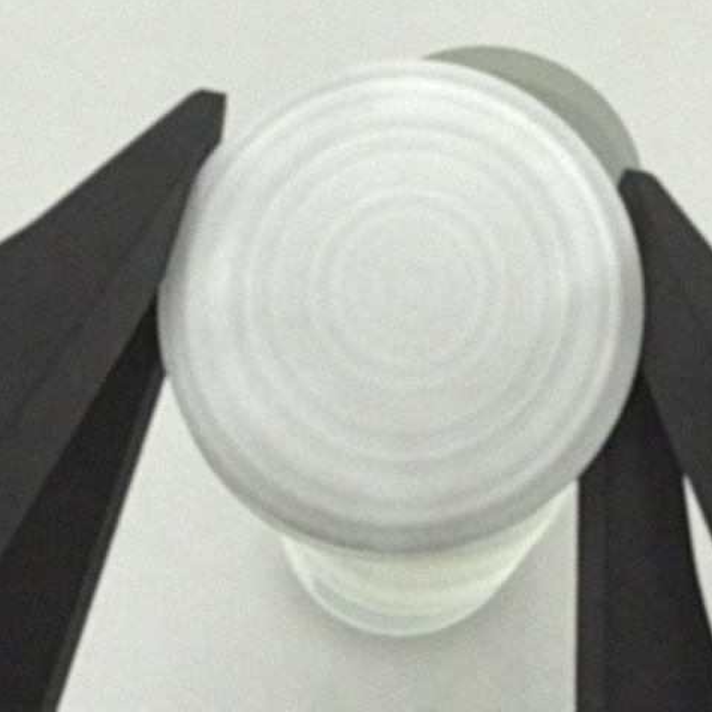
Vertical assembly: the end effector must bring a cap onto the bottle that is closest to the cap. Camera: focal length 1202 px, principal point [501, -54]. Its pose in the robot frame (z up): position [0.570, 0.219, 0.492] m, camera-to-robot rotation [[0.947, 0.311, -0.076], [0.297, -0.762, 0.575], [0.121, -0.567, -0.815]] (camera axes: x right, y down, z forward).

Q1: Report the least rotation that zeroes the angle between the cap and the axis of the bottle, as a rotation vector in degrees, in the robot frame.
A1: [-8, -4, 0]
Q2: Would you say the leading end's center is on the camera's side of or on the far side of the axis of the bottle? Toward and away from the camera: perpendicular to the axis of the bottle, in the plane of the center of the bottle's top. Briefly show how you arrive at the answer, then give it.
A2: Leading end at [398, 310], bottle at [492, 180]
Gap along the axis ≈ 14.6 mm
Pushed straight on, it lands at [390, 356]
Its miss has a component of 194.4 px towards the camera
Scale that way ≈ 9.22 px/mm
Offset = 194.4 / 9.22 = 21.1 mm
Answer: Camera's side
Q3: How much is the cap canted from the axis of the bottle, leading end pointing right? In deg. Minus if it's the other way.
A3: -3
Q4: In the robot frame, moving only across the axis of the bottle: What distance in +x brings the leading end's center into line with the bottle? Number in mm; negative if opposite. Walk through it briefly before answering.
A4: Move right ≈ 6.2 mm, along [0.99, 0.11, 0.00]
Move away from the camera ≈ 21.1 mm, along [-0.11, 0.99, 0.00]
x: 6.2 × 0.99 + 21.1 × -0.11 = 3.8 mm
Answer: +3.8
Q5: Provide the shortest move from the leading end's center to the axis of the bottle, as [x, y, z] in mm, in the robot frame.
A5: [3.9, 21.6, 0.0]
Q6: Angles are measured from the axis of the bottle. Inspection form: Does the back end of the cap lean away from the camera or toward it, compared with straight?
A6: The back end leans 8° toward the camera.
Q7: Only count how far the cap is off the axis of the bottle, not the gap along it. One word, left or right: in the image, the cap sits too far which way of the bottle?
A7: left
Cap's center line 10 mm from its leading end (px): [406, 290]
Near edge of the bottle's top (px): [458, 335]
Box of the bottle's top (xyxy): [334, 44, 646, 338]
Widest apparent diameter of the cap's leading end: 464 px
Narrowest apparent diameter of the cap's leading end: 445 px
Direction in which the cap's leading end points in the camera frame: [-0.14, 0.44, 0.89]
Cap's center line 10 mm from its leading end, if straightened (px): [404, 271]
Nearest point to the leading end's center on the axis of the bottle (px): [509, 121]
